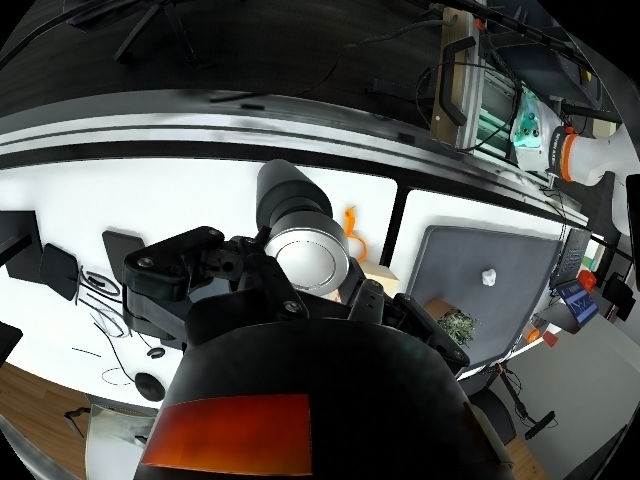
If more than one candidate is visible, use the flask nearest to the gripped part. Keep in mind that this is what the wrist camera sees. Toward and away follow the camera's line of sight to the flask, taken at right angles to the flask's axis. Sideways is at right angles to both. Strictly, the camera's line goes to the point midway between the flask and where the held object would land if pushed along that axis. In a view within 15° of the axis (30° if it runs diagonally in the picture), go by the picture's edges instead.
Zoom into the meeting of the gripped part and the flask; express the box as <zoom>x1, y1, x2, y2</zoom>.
<zoom>240, 150, 380, 290</zoom>
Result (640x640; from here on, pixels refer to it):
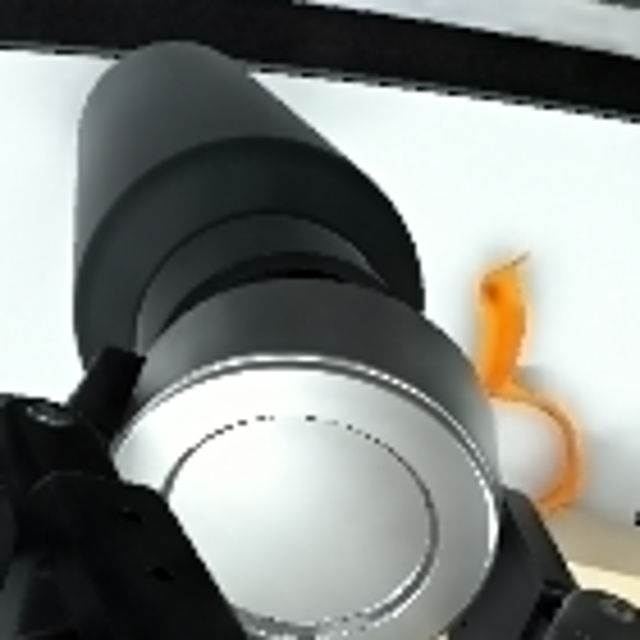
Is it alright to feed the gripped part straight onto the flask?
Not yet. Tilt the gripped part's rear end 17.9° right and 3.9° towards the camera, pivoting on its leading end. Then slide it straight on.
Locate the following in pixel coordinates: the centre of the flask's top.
(286, 391)
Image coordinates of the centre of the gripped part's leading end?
(309, 444)
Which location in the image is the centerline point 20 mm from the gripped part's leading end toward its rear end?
(297, 526)
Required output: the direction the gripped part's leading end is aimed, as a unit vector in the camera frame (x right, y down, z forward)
[0.04, -0.54, 0.84]
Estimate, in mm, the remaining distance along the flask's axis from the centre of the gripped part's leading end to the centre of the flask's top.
22 mm
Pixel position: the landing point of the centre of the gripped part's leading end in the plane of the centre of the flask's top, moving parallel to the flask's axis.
(285, 390)
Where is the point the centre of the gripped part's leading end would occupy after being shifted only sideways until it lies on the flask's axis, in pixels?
(310, 445)
